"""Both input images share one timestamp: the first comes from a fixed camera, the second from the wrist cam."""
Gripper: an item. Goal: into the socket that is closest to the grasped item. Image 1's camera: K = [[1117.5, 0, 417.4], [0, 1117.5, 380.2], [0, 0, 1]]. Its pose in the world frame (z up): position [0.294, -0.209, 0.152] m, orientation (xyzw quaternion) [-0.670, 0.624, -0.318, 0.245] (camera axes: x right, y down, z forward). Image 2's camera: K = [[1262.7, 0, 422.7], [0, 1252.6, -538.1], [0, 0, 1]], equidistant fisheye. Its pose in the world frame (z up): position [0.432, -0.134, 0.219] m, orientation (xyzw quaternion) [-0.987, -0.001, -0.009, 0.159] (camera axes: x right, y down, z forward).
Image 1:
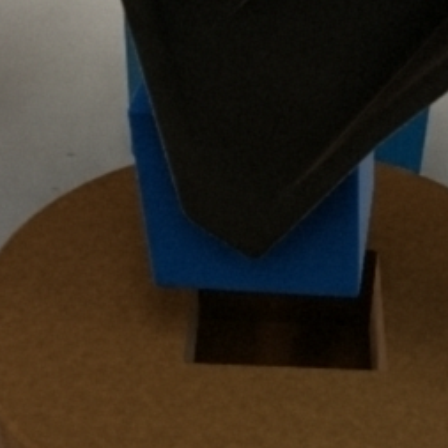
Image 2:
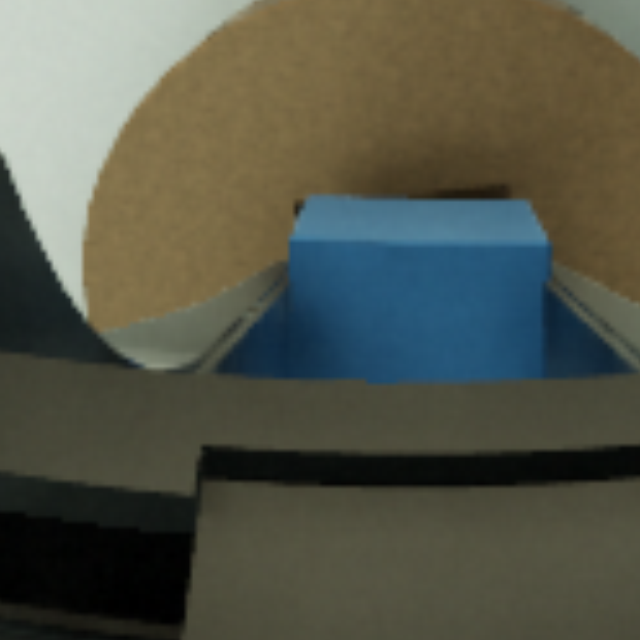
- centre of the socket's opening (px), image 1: x=287, y=302
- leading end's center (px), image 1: x=270, y=234
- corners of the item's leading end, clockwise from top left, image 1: x=192, y=176, x=373, y=186, x=358, y=299, x=153, y=288
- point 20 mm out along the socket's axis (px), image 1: x=293, y=198
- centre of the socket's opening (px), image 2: x=410, y=290
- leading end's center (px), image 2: x=415, y=299
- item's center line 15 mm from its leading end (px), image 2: x=416, y=328
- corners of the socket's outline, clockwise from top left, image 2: x=293, y=202, x=507, y=184, x=526, y=369, x=315, y=387
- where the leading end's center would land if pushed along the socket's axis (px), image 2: x=414, y=270
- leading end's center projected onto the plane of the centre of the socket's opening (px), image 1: x=268, y=298
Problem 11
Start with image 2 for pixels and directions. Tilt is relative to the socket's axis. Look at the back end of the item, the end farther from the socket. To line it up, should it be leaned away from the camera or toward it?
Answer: Away
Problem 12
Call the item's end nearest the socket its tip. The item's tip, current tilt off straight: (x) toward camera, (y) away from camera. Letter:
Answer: y
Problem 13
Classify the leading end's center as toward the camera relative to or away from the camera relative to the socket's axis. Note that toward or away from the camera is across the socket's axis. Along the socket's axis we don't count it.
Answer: toward
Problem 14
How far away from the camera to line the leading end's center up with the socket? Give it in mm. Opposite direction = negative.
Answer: +3.2
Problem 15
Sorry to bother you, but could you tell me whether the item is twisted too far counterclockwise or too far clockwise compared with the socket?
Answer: Clockwise
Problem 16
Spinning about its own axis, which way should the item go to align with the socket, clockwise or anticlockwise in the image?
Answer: It should go anticlockwise.
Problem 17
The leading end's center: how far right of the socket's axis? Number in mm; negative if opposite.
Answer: +0.6
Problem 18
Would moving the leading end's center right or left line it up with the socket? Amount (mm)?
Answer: 0.6 mm left
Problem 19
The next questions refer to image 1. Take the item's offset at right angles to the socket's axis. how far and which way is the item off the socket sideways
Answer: 3.1 mm left
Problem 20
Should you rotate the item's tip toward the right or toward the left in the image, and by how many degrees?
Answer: Toward the left, 5°
